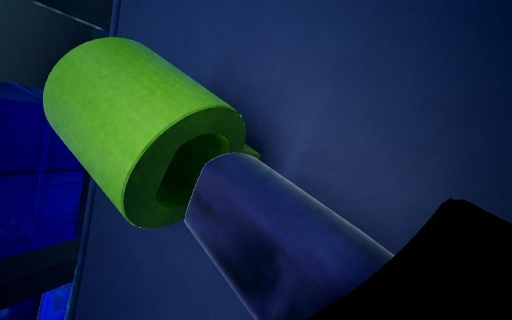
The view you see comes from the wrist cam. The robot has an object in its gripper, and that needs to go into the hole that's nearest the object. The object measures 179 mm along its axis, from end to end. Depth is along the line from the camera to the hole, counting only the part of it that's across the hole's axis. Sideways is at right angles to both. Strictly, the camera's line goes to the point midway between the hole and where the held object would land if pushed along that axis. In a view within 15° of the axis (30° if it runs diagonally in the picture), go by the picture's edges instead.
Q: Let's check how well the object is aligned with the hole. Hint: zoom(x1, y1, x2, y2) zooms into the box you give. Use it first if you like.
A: zoom(110, 60, 370, 320)
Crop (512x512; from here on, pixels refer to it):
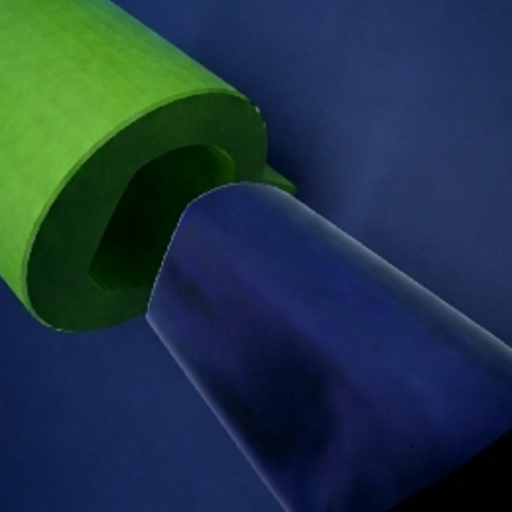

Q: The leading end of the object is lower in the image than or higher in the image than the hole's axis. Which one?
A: higher

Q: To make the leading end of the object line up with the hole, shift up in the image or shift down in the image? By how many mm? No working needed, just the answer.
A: down, 1.7 mm

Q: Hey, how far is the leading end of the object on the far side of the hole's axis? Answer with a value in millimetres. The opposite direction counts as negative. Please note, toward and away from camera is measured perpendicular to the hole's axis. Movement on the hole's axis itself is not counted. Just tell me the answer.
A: 1.7

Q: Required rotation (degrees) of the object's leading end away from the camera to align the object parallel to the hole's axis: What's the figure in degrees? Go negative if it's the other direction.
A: -18.8

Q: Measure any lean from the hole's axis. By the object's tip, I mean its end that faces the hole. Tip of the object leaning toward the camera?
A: No

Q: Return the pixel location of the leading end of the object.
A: (226, 261)

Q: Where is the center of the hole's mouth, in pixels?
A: (167, 220)

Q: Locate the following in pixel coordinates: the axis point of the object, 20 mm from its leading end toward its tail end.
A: (294, 327)

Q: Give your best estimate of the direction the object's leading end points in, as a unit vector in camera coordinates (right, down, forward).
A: [-0.61, -0.43, 0.66]

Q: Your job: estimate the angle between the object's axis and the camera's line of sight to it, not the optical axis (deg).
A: 47.8°

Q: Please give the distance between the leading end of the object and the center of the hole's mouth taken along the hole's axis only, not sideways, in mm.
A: 14.1 mm

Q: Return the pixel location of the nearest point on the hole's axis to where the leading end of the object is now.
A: (217, 266)

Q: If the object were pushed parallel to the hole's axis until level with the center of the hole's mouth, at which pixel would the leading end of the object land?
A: (177, 216)
